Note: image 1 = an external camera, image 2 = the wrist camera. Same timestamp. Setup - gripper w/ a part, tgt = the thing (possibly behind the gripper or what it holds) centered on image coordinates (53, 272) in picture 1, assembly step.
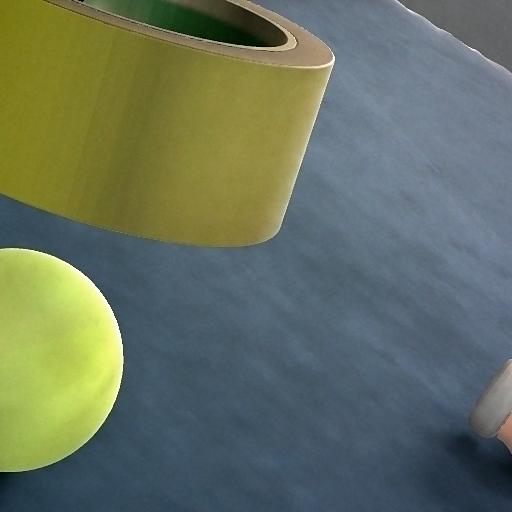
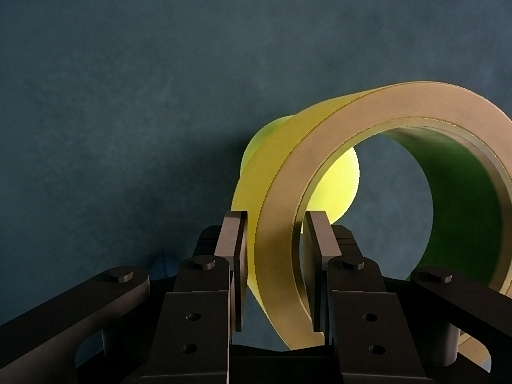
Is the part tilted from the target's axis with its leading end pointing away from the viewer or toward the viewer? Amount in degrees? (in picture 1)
Toward, 9°

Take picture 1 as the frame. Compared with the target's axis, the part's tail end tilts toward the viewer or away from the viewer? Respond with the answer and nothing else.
Away

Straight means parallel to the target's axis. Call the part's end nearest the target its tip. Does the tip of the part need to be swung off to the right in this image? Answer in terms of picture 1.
No.

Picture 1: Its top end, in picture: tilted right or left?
left
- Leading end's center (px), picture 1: (101, 169)
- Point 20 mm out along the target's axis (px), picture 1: (80, 216)
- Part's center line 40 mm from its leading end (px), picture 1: (141, 30)
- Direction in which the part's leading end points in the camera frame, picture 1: [-0.29, 0.91, 0.30]
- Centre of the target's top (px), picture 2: (320, 192)
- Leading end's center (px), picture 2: (352, 218)
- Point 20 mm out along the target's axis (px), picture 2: (337, 206)
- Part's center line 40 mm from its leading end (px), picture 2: (398, 237)
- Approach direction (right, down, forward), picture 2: [-0.25, -0.32, 0.92]
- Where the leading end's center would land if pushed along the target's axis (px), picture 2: (320, 191)
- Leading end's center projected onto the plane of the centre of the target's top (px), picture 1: (52, 271)
